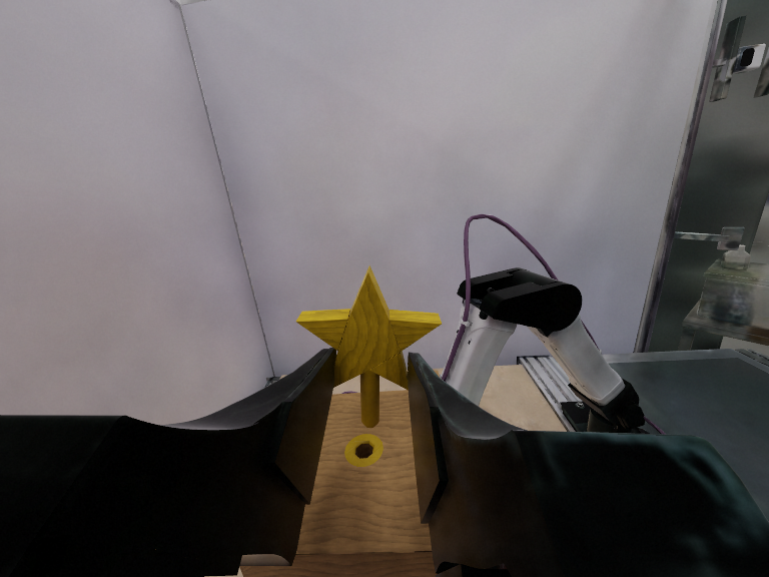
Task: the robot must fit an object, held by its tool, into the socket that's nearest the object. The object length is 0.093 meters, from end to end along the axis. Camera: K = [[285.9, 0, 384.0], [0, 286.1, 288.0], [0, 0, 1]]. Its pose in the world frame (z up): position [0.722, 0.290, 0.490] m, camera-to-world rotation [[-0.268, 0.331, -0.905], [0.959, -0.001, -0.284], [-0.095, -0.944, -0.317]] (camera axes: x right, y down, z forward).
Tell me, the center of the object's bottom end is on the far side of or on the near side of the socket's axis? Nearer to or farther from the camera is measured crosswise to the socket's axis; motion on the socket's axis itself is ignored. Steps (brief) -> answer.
Bottom at [370, 422], socket at [364, 449]
Gap along the axis ≈ 26.0 mm
Pushed straight in, it lands at [375, 457]
Its miss has a component of 9.9 px to the near side
Scale that way ≈ 1.39 px/mm
Offset = 9.9 / 1.39 = 7.1 mm
Final answer: Near side

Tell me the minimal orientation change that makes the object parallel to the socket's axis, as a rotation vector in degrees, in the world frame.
[7, -2, 0]

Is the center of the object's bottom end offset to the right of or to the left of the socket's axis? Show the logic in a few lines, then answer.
Bottom at [370, 422], socket at [364, 449]
Gap along the axis ≈ 26.0 mm
Pushed straight in, it lands at [375, 457]
Its miss has a component of 10.0 px right
Scale that way ≈ 1.66 px/mm
Offset = 10.0 / 1.66 = 6.0 mm
Final answer: Right

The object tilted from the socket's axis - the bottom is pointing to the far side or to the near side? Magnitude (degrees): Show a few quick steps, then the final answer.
Bottom at [370, 422]
50 mm back along its center line: [369, 348]
If it were straight, that would be at [359, 345]
The difference has a component of 4.1 px to the near side
At about 0.98 px/mm, that's 4.1 / 0.98 = 4.2 mm
Its rear end leans asin(4.2 / 50) = 5° that way, so its bottom points to the far side
Final answer: 5 deg to the far side

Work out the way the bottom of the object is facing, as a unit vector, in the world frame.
[-0.03, -0.12, -0.99]

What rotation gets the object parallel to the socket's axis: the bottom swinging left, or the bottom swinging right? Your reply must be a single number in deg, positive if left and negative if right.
-5

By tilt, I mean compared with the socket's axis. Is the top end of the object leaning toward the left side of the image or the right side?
Right side

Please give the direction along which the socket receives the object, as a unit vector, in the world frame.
[0.00, 0.00, -1.00]

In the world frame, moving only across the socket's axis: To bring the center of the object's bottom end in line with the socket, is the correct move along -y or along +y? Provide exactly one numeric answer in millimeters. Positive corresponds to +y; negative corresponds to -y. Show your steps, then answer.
Move right ≈ -6.0 mm, along [-0.43, 0.90, 0.00]
Move to the far side ≈ 7.2 mm, along [-0.90, -0.43, 0.00]
y: -6.0 × 0.9 + 7.2 × -0.43 = -8.5 mm
Final answer: -8.5

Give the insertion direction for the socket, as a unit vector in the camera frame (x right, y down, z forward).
[0.10, 0.94, 0.32]

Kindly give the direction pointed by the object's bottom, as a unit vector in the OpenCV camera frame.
[-0.01, 0.93, 0.38]
